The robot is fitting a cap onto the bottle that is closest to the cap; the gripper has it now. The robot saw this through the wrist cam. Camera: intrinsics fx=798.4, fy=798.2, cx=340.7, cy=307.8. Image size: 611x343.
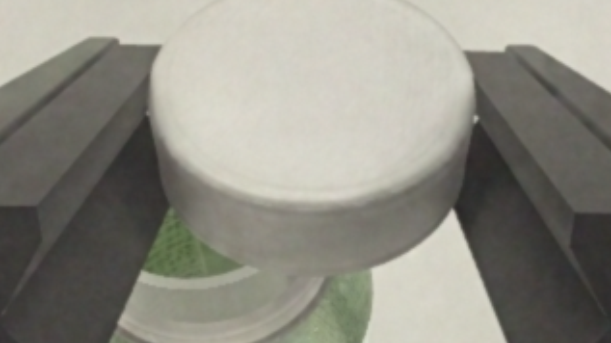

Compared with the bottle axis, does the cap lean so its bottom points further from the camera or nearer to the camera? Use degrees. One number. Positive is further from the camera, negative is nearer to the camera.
-6
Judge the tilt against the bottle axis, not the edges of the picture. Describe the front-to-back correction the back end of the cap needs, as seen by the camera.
Leaning toward the camera
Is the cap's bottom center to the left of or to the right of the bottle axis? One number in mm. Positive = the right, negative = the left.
16.5
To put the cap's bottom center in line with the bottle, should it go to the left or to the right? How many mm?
16.5 mm left
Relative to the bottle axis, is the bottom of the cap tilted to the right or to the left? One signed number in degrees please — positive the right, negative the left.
-1
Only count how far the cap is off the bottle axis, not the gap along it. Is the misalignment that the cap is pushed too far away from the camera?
No
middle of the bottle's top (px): [195, 180]
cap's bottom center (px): [313, 151]
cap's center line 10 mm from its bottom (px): [312, 95]
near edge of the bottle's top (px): [205, 289]
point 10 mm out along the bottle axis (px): [184, 136]
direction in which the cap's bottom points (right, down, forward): [-0.03, 0.52, 0.85]
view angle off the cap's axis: 43°
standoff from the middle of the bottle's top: 7.6 mm
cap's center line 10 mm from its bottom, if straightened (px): [312, 102]
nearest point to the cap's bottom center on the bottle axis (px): [187, 148]
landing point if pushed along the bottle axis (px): [313, 183]
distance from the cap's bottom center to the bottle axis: 16.7 mm
